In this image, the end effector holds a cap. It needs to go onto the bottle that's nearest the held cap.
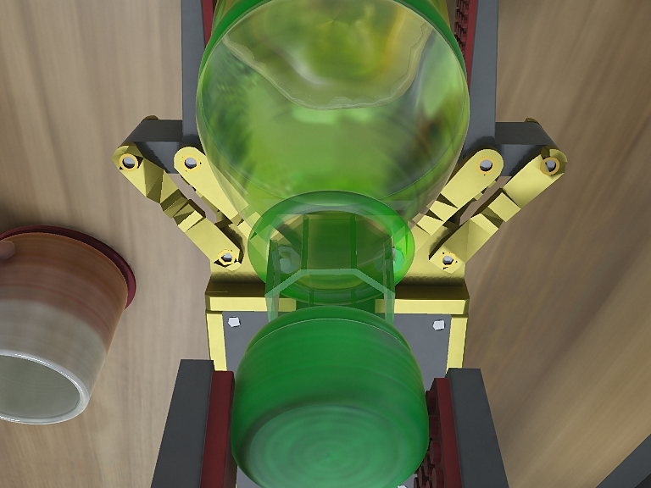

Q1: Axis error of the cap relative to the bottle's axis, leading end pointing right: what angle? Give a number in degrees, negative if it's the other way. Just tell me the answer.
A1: -1
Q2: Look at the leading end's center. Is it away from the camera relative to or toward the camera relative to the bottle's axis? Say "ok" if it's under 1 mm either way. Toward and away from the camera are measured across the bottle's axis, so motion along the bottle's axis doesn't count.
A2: Toward
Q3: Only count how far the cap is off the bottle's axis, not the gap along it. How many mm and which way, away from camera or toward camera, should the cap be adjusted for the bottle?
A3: 2.2 mm away from the camera.
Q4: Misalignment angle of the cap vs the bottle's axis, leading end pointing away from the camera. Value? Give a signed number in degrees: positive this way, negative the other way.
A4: 10
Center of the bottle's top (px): (330, 310)
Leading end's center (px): (328, 367)
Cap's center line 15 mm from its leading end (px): (329, 443)
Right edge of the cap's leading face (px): (413, 367)
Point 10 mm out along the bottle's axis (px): (330, 357)
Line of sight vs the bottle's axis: 53 degrees
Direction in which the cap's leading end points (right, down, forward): [-0.01, -0.60, 0.80]
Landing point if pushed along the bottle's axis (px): (328, 303)
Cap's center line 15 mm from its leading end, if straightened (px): (327, 453)
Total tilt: 10 degrees
